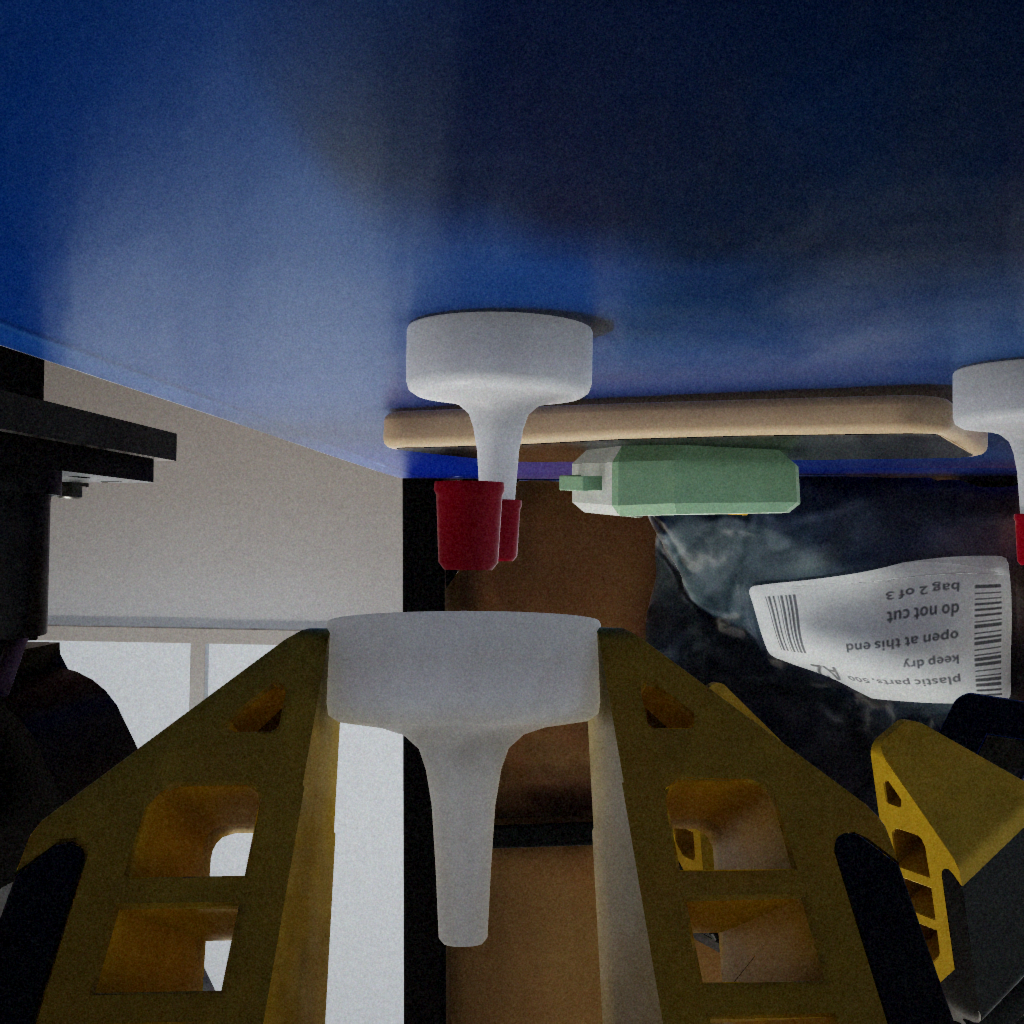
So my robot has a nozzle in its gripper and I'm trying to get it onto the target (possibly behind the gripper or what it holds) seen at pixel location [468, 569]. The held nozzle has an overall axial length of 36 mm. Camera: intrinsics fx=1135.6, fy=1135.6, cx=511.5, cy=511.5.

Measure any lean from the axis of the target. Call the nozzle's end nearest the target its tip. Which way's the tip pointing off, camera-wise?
Away from the camera.

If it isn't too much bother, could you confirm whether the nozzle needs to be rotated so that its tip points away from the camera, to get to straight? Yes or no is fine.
No

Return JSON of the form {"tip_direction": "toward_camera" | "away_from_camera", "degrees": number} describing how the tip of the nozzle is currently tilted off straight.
{"tip_direction": "away_from_camera", "degrees": 8}
